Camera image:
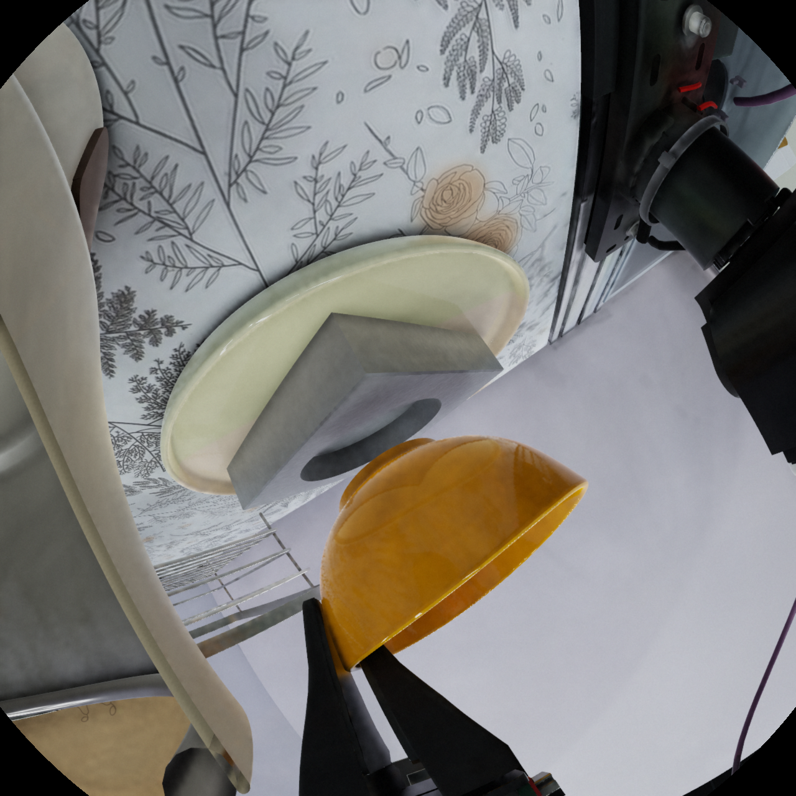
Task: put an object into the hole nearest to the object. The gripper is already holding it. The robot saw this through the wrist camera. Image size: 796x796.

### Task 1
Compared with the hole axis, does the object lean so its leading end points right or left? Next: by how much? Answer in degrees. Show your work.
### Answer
Leading end at [393, 484]
50 mm back along its center line: [465, 574]
If it were straight, that would be at [450, 582]
The difference has a component of 15.8 px right
At about 2.49 px/mm, that's 15.8 / 2.49 = 6.3 mm
Its tail end leans asin(6.3 / 50) = 7° that way, so its leading end points left
So: Left, 7 degrees
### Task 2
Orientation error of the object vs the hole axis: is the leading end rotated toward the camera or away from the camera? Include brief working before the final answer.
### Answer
If it were straight, the object would be seen about 85° from end-on
It's seen about 63° from end-on
Its tail end leans 85 - 63 = 22° toward the camera, so its leading end points away from the camera
So: Away
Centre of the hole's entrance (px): [373, 443]
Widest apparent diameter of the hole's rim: 159 px
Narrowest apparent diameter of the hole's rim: 37 px
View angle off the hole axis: 77 degrees
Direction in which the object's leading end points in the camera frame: [-0.55, -0.58, 0.60]
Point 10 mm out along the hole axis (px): [382, 459]
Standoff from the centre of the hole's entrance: 26.9 mm
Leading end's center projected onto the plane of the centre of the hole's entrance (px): [364, 431]
